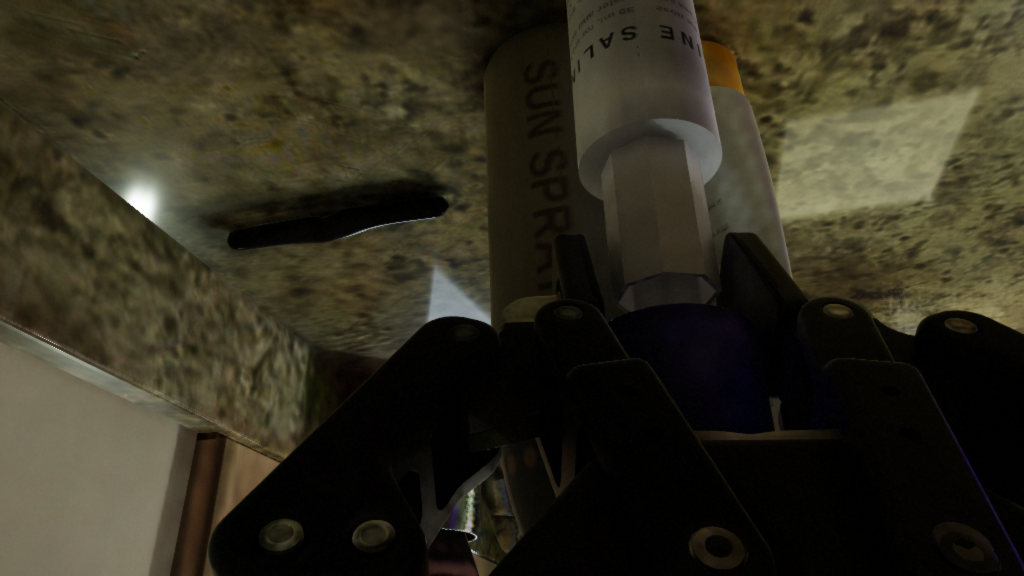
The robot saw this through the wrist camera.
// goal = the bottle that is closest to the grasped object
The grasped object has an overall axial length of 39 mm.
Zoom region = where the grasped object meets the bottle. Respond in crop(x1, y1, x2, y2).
crop(560, 210, 790, 440)
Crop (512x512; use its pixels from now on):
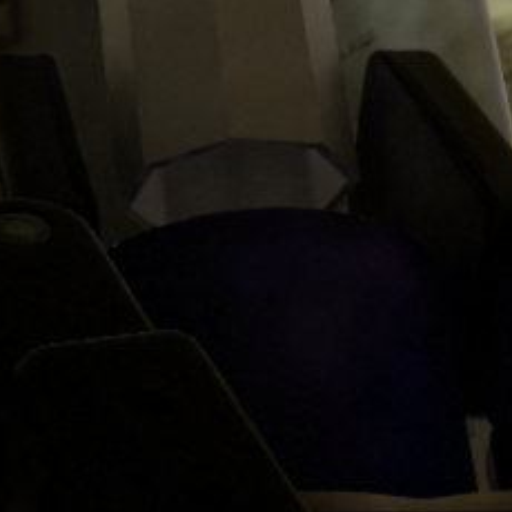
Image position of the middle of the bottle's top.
(237, 194)
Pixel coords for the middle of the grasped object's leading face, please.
(245, 299)
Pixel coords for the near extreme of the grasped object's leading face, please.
(232, 206)
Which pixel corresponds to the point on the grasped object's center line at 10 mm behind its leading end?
(257, 395)
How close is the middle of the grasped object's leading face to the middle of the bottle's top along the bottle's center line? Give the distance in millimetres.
12.2 mm
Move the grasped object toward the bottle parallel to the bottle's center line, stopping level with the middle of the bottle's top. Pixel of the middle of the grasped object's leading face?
(230, 186)
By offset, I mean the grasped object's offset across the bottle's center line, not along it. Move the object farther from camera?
Yes
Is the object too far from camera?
No
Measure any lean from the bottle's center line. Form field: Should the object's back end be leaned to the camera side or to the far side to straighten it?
The back end should be leaned 5° to the far side.
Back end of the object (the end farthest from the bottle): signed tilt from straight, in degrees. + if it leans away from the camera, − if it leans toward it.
-5°
